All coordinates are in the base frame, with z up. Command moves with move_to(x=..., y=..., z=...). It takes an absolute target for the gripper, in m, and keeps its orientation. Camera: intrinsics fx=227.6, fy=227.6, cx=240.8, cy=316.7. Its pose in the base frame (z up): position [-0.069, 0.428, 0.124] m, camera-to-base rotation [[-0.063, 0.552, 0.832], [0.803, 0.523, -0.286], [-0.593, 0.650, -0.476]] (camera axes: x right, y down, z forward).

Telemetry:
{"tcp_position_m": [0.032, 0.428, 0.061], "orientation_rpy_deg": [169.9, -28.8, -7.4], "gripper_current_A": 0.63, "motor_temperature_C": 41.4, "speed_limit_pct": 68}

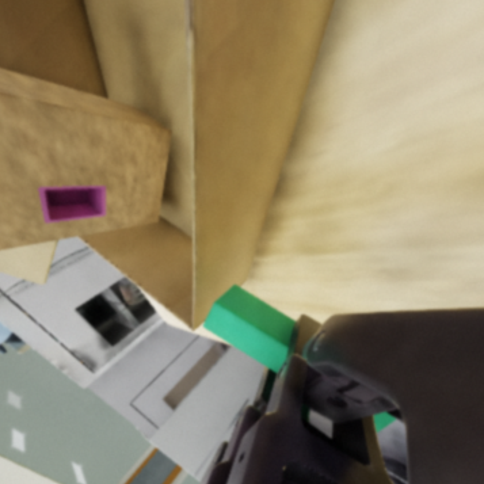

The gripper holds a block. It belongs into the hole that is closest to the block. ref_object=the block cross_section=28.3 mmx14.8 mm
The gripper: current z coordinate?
0.061
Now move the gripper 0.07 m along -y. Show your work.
Now at [0.032, 0.428, 0.061]
Move by [0.000, -0.070, 0.000]
x: 0.032 + 0.000 = 0.032
y: 0.428 - 0.070 = 0.358
z: 0.061 + 0.000 = 0.061
=> move_to(x=0.032, y=0.358, z=0.061)
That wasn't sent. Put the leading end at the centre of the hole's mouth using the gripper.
move_to(x=0.019, y=0.329, z=0.065)
